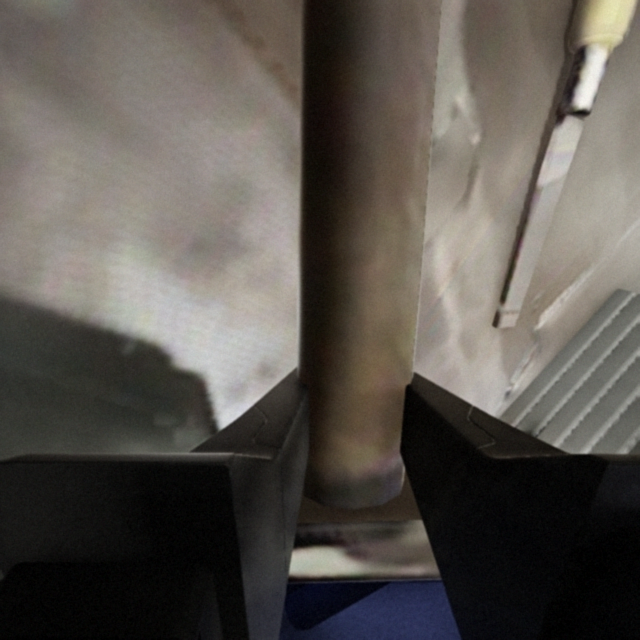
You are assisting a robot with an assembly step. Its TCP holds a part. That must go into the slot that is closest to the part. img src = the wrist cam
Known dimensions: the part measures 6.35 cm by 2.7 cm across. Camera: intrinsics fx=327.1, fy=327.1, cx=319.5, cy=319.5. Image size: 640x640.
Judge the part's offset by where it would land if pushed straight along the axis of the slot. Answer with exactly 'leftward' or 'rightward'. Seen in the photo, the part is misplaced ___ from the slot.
leftward
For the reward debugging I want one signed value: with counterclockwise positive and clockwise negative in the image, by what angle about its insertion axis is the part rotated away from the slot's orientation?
-23°
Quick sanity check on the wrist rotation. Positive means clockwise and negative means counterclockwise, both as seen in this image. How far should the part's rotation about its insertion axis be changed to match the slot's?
-23°
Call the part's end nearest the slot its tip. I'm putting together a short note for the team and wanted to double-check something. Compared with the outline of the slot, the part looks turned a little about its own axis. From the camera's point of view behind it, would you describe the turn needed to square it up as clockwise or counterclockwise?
Counterclockwise
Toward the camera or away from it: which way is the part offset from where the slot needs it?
Toward
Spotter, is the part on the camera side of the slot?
Yes
